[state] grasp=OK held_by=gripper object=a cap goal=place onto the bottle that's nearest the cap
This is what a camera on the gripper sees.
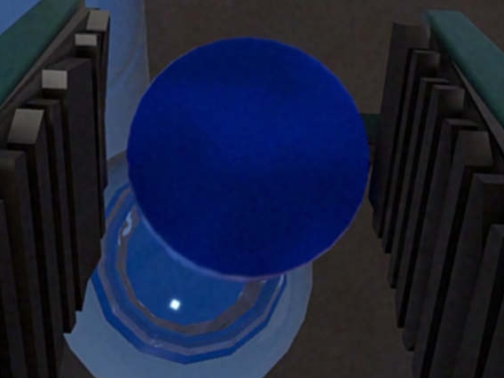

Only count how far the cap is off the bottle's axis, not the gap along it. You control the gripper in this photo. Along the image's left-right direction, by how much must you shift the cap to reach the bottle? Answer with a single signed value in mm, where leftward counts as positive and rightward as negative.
+6 mm
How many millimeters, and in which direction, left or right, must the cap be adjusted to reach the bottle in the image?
6 mm, left
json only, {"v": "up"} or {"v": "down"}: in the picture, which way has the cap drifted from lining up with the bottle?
{"v": "up"}
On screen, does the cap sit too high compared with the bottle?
Yes
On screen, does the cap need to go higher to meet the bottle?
No
